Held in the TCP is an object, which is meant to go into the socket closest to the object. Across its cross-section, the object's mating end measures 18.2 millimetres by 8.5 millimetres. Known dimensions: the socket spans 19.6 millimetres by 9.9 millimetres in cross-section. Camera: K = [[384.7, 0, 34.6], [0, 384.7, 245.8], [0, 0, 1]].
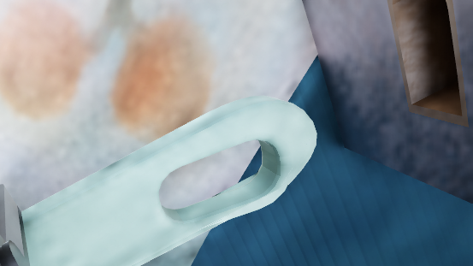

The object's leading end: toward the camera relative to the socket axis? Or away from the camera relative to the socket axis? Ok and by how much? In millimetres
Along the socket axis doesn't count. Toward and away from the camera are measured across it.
0.4 mm away

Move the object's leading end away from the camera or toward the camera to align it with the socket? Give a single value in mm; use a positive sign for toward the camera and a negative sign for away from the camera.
0.4

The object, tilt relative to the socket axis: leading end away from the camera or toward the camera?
Away

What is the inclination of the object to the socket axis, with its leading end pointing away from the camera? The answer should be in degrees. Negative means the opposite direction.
3

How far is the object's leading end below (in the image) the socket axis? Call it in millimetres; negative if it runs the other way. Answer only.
0.1

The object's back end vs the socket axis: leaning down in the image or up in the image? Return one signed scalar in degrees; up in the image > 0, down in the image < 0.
1
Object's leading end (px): (304, 121)
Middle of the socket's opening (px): (426, 55)
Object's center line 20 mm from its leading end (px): (191, 180)
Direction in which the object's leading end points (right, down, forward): [0.85, -0.45, -0.27]
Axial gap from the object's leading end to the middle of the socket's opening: 17.9 mm
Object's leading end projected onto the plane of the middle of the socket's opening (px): (424, 56)
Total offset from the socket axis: 0.4 mm
